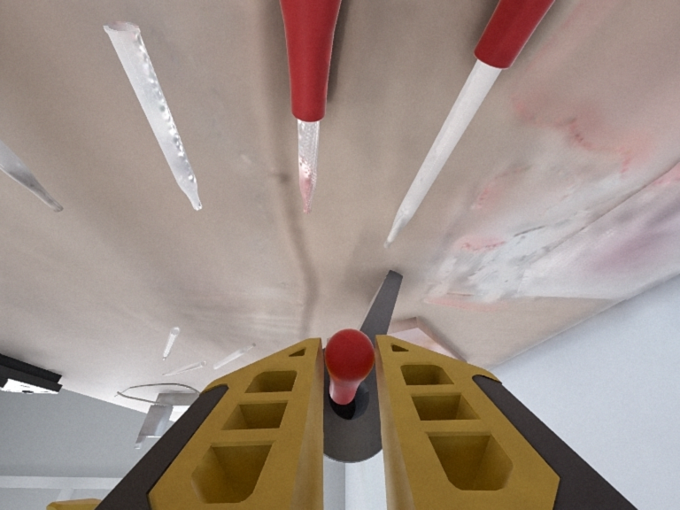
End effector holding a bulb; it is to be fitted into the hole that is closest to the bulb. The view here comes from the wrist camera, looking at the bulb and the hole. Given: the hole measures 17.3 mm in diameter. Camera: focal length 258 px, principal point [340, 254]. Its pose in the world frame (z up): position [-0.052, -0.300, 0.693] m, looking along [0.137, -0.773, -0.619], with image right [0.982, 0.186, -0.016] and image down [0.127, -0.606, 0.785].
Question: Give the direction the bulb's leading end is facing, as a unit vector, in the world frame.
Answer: [0.12, -0.98, 0.12]
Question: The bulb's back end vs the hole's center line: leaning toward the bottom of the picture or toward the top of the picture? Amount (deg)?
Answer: up, 7.2°
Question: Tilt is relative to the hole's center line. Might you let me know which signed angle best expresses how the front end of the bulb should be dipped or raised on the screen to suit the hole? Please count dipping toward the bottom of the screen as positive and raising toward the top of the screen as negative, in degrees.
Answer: -7.2°
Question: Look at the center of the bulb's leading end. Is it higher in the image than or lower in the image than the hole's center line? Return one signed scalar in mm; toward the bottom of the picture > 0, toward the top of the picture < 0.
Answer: -0.7
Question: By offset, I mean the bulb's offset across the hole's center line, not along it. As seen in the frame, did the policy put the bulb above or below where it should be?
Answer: Above
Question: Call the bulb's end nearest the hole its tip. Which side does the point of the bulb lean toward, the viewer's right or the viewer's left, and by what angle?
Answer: The viewer's right, 7.1°
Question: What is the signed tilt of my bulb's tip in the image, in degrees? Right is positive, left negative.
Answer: 7.1°
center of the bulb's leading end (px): [342, 390]
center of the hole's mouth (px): [349, 395]
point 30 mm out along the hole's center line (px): [368, 378]
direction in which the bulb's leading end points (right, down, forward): [-0.06, 0.71, 0.70]
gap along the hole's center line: 5.0 mm
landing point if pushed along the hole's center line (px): [340, 393]
